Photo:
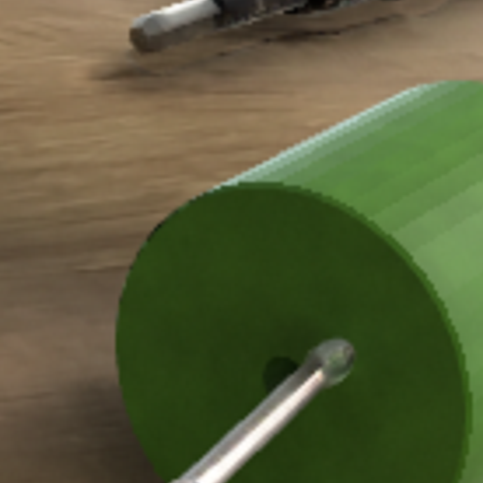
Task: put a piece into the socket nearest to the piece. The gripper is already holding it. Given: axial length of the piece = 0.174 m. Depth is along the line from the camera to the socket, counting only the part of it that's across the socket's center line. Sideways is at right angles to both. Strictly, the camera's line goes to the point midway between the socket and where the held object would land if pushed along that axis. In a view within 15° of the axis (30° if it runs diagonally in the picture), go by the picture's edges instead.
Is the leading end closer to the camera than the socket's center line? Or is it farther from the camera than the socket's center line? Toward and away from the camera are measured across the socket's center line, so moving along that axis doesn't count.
Closer
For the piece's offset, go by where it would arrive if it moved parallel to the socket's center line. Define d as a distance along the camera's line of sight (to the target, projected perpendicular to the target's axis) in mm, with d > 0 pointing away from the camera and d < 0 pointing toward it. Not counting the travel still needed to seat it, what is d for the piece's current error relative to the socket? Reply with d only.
-7.7
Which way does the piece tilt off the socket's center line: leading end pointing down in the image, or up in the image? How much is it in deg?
Up, 5°
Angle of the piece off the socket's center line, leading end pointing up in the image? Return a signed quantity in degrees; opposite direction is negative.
5
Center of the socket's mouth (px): (284, 380)
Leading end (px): (341, 352)
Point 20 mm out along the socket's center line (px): (180, 448)
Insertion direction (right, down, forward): [0.51, -0.22, 0.83]
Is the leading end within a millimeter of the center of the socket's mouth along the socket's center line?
Yes
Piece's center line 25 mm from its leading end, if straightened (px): (211, 437)
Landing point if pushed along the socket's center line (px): (341, 352)
